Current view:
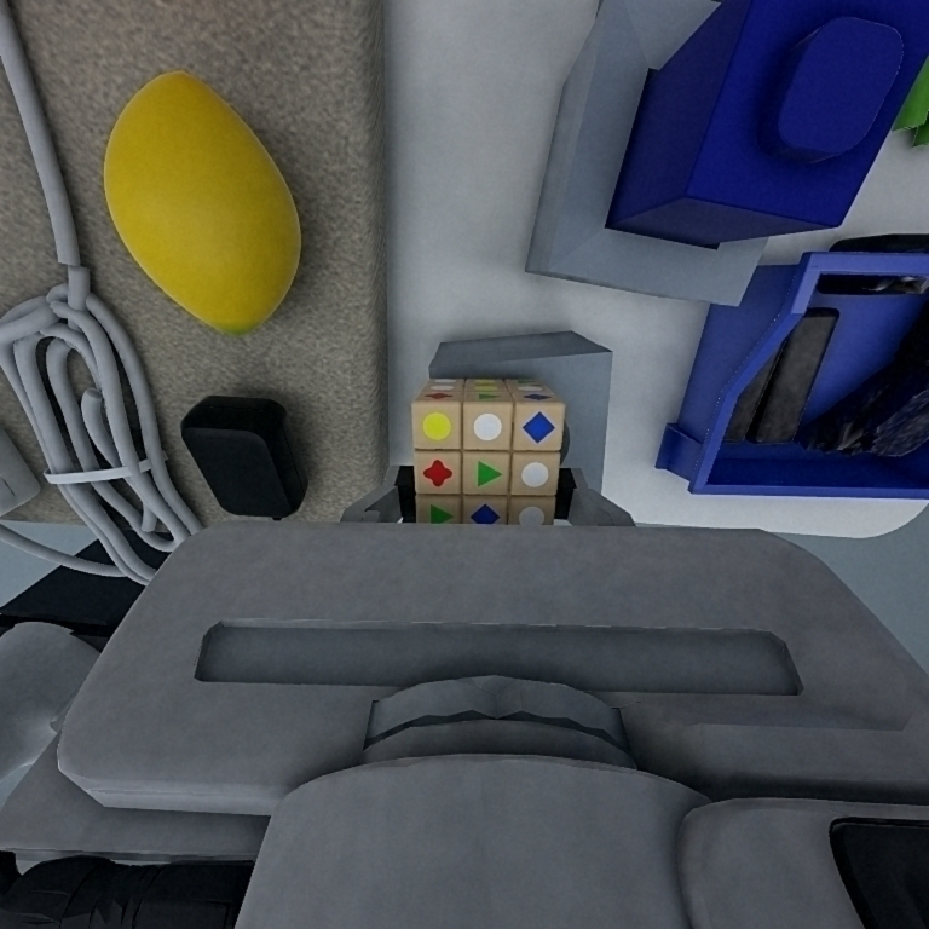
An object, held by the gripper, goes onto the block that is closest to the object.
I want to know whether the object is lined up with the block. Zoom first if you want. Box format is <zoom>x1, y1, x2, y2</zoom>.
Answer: <zoom>160, 150, 710, 700</zoom>
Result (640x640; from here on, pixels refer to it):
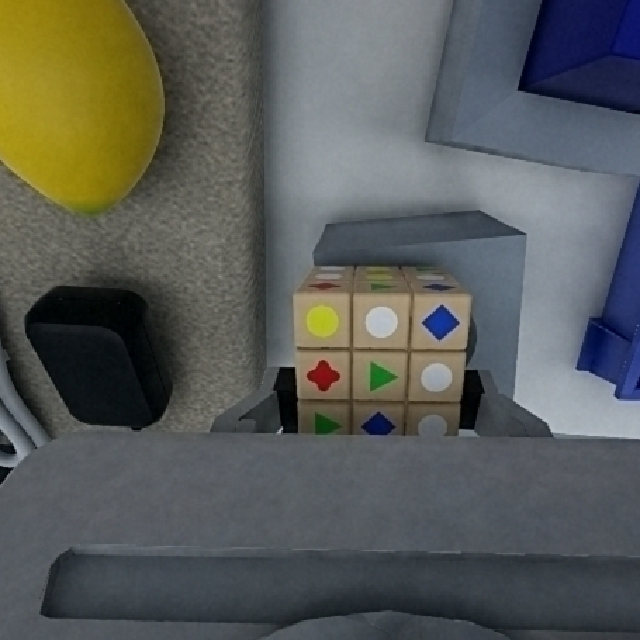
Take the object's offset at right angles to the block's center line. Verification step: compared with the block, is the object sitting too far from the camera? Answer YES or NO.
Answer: NO
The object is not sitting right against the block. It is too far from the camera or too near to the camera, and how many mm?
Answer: Too near to the camera, by 13 mm.
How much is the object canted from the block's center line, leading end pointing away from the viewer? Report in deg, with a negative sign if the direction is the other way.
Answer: +5
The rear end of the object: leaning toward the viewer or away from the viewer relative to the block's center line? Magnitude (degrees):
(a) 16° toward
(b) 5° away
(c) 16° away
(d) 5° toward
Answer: d
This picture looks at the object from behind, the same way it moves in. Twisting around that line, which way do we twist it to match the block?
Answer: Counterclockwise.
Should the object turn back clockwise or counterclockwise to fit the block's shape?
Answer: counterclockwise
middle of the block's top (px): (420, 342)
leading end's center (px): (376, 329)
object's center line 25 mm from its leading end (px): (377, 346)
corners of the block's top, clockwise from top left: (312, 252), (528, 234), (512, 417), (334, 428)
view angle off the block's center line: 25°
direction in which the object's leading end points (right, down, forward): [0.02, -0.36, 0.93]
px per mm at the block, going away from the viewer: 1.9
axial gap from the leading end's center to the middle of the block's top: 0.4 cm
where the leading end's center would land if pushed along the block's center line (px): (375, 325)
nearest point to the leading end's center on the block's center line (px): (421, 345)
